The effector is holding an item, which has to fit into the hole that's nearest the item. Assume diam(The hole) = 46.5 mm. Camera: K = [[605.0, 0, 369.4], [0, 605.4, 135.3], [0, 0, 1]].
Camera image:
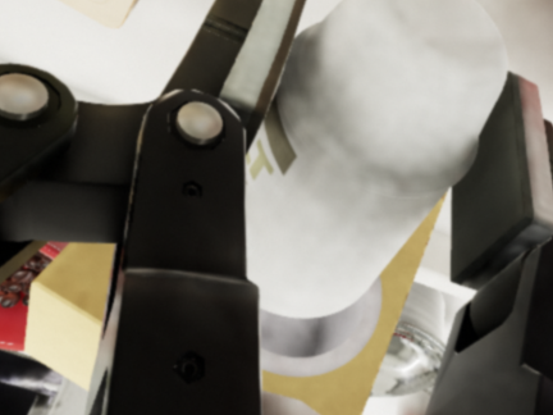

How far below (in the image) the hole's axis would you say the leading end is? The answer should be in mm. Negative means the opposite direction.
4
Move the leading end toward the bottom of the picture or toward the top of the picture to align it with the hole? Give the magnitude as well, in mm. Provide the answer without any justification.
4 mm up
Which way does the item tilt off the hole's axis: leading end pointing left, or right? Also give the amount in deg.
0°
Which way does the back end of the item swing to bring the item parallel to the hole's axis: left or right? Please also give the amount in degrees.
0°
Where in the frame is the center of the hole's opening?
[294, 275]
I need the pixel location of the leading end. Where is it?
[294, 226]
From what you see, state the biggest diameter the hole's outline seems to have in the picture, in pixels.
162
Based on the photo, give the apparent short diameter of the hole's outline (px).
143
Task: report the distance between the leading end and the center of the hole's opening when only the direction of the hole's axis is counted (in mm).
33
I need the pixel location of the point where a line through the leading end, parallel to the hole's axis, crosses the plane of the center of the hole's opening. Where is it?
[253, 281]
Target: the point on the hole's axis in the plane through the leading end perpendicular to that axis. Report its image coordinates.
[340, 221]
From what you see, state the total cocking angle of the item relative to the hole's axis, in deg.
1
